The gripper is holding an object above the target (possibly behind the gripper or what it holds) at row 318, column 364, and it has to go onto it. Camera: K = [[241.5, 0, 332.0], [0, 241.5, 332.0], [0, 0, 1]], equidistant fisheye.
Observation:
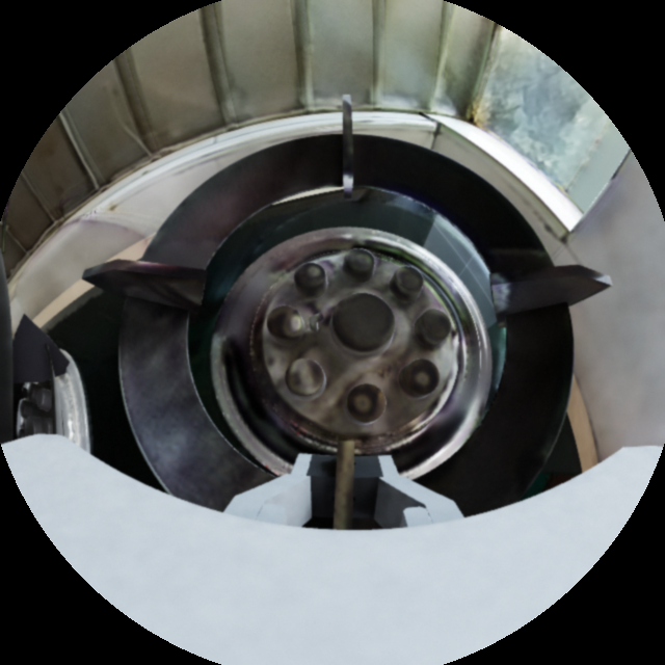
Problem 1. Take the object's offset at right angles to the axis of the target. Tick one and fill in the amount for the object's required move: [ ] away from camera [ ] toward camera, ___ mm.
Away from camera, 11.4 mm
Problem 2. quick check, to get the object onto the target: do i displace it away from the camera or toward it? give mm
away from the camera, 11.4 mm
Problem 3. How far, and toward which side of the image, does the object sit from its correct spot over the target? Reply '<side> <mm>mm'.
left 9.8mm
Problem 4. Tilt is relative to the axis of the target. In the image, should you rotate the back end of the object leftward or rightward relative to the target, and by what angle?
Rightward, 2°
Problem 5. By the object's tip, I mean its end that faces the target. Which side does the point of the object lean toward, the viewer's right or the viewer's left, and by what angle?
The viewer's right, 2°
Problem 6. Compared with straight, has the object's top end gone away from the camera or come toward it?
Toward
